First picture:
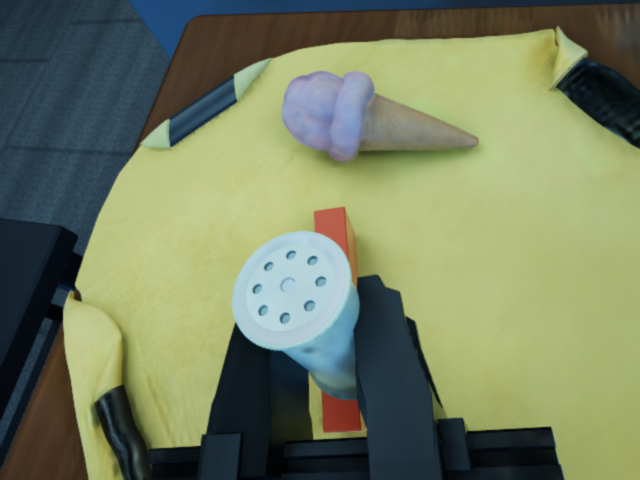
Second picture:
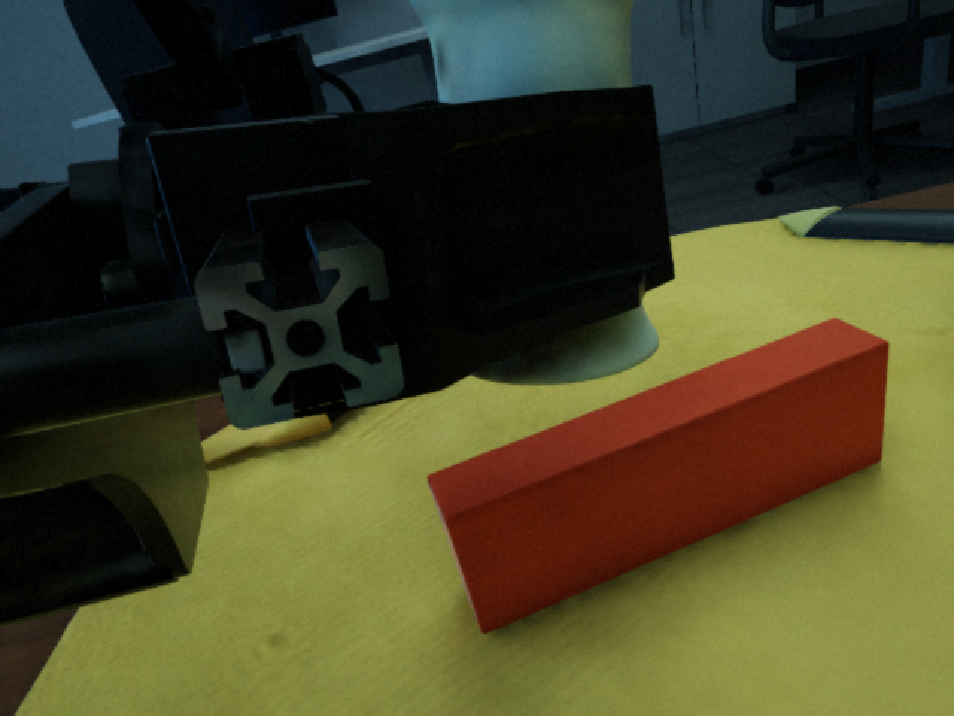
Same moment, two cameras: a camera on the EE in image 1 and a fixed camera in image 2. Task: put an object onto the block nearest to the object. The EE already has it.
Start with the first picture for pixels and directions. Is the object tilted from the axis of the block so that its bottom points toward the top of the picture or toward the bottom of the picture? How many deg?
down, 9°
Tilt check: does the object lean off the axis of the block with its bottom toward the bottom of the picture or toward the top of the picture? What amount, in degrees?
down, 9°
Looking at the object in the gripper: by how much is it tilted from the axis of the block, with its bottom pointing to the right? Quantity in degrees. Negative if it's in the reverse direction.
7
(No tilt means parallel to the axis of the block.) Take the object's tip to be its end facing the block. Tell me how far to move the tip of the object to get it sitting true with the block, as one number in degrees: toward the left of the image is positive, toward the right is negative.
7°
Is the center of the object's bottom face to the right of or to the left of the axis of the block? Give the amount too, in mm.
right, 10.0 mm
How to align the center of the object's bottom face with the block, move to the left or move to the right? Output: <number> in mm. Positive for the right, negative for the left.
-10.0
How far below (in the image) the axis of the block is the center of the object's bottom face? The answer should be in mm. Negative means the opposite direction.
20.3
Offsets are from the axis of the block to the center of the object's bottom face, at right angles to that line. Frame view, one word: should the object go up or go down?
up
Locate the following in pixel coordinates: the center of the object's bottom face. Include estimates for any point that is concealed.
(352, 351)
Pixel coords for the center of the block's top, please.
(334, 308)
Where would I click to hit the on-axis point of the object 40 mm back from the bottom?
(304, 301)
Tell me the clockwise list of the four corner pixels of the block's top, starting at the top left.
(313, 210), (344, 205), (361, 431), (322, 433)
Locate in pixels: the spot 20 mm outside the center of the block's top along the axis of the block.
(323, 294)
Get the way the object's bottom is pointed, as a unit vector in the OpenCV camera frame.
[0.35, 0.50, 0.79]
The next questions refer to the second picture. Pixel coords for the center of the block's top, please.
(661, 406)
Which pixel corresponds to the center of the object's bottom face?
(554, 350)
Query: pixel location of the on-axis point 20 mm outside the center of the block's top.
(649, 307)
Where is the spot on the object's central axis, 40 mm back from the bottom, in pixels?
(530, 56)
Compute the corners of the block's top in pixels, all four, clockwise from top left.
(424, 474), (835, 315), (892, 340), (443, 520)
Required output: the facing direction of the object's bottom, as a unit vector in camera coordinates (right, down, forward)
[0.11, 0.94, 0.32]
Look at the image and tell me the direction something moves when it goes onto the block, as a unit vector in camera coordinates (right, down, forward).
[0.22, 0.86, 0.46]
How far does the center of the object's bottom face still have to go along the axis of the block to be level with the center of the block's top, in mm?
23.6 mm
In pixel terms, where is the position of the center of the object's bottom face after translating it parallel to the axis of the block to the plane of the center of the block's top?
(579, 475)
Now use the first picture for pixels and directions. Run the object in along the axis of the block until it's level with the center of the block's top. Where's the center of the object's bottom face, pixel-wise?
(362, 362)
